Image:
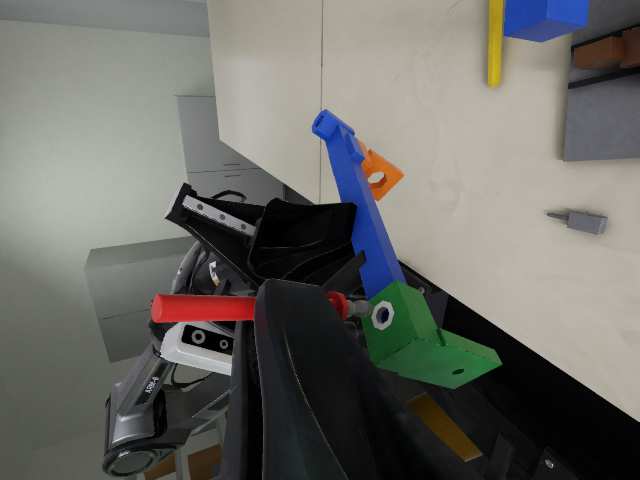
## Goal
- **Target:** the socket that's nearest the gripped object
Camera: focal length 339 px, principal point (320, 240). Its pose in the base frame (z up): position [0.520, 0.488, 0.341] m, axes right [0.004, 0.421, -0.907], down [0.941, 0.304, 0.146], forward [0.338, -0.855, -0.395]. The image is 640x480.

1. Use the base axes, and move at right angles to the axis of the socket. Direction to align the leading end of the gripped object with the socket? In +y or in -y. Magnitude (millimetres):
+y, 0.3 mm
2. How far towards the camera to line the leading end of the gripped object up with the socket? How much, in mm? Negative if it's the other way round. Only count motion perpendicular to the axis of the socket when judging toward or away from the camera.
0.1
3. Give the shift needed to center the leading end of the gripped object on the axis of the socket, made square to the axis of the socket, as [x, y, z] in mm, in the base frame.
[0.5, 0.3, 0.3]
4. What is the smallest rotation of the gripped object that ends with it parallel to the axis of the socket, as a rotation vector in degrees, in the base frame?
[11, -10, 7]
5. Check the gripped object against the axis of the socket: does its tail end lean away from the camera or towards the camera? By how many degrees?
towards, 11°
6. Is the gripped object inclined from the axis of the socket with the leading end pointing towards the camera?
no
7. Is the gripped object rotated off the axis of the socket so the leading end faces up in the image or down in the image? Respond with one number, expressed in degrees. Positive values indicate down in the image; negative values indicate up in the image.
-13
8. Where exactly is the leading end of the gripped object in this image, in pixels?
(370, 308)
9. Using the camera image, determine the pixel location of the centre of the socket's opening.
(382, 315)
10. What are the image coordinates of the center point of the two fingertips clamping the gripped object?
(282, 299)
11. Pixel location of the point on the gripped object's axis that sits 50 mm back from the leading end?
(259, 308)
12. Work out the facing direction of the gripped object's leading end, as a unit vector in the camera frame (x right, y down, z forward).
[0.72, 0.14, 0.68]
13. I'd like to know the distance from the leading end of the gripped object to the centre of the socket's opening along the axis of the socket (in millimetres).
7.2 mm
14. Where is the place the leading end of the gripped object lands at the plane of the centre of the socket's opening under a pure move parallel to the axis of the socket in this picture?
(382, 313)
